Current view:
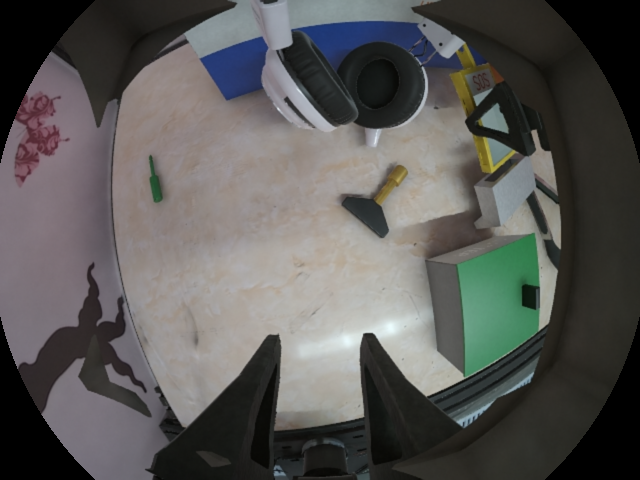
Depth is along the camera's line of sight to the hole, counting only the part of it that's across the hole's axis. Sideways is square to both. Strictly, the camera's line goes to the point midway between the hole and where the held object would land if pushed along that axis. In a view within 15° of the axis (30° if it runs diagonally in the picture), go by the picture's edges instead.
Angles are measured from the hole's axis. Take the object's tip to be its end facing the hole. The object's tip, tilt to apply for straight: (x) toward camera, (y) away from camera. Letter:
x

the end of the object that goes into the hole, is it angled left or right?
left

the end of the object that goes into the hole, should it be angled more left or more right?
right
